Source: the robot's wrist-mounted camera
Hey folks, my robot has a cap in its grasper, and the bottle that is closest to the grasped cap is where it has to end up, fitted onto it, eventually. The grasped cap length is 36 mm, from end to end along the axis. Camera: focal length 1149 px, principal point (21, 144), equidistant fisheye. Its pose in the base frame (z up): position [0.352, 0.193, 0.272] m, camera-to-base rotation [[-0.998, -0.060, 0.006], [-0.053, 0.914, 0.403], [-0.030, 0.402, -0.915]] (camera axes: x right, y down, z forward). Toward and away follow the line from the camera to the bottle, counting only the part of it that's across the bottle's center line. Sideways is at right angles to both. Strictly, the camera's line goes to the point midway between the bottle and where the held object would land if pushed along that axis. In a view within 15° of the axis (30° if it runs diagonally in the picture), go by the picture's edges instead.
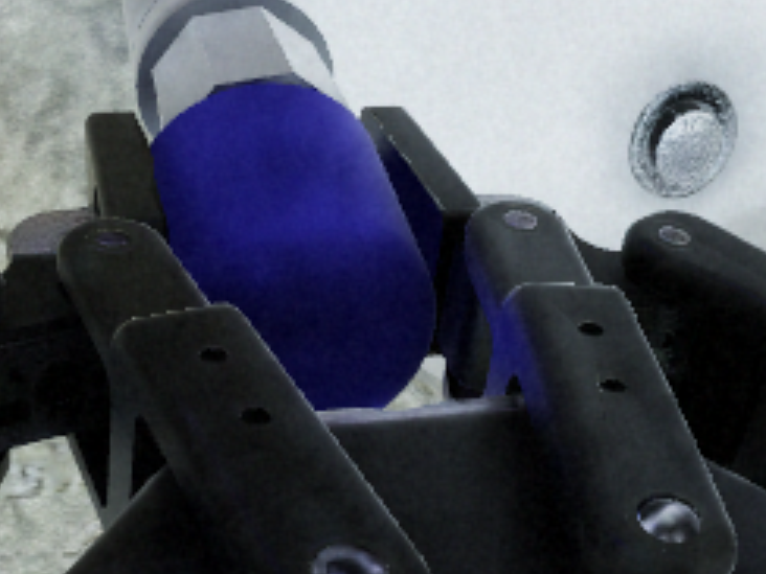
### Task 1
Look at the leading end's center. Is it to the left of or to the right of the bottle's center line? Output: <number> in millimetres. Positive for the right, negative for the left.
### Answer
-2.5
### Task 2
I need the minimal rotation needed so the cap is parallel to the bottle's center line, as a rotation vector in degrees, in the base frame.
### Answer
[9, 3, 0]
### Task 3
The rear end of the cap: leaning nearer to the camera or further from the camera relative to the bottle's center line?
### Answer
further
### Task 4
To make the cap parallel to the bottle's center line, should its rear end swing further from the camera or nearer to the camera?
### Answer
nearer
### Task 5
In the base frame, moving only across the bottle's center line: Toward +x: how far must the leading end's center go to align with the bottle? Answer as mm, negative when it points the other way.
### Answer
-2.5
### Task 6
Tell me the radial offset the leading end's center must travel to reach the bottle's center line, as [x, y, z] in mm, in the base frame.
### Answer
[-2.5, -0.5, 0.0]
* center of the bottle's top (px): (265, 167)
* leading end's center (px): (257, 192)
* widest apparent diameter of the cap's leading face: 250 px
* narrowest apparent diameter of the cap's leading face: 199 px
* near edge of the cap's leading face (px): (218, 92)
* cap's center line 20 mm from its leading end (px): (283, 281)
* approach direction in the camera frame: [0.03, -0.40, 0.92]
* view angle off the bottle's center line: 27°
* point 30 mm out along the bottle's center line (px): (303, 266)
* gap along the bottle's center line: 7.9 mm
